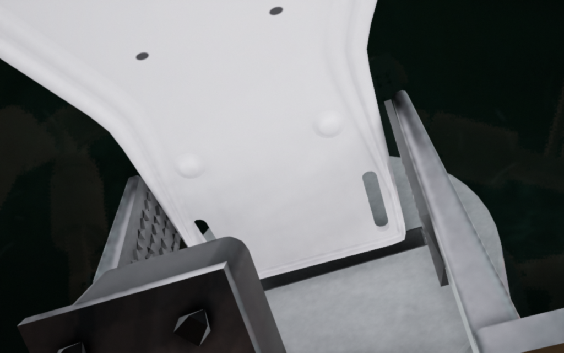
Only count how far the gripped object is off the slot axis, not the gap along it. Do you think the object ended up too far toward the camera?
Yes

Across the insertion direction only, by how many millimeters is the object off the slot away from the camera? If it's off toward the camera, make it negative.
-1.4 mm

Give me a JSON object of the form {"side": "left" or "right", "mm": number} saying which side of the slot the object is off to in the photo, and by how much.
{"side": "left", "mm": 3.7}
